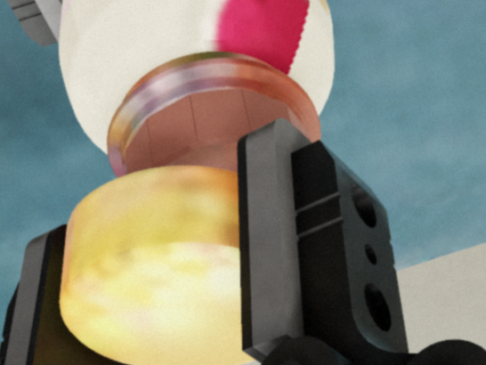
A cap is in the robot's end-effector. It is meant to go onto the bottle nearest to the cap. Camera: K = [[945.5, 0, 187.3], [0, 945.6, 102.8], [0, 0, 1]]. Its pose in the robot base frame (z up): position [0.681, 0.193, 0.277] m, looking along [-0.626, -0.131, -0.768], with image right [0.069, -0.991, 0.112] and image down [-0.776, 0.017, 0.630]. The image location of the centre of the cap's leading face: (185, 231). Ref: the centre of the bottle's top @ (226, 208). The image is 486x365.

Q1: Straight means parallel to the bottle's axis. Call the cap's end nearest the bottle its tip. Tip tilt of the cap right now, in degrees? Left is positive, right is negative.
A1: -8°

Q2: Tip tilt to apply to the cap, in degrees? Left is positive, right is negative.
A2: +8°
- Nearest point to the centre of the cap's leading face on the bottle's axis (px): (231, 229)

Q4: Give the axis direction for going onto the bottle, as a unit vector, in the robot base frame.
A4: [0.00, 0.00, -1.00]

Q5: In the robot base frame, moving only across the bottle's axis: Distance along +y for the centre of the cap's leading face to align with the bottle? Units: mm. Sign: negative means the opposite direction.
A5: -7.5

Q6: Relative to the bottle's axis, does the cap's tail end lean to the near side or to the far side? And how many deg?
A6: 7° to the far side

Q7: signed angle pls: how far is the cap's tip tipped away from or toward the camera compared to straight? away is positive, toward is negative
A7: -7°

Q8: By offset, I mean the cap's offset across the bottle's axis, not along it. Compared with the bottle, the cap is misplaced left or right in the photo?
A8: Left

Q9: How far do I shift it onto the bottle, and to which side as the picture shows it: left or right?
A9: 7.4 mm to the right
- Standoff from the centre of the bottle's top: 4.9 mm

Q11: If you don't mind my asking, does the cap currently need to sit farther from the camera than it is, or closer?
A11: farther

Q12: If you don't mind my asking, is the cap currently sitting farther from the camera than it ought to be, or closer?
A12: closer
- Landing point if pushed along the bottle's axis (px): (182, 210)

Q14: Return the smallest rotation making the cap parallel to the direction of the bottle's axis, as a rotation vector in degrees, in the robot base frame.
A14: [7, 8, 0]
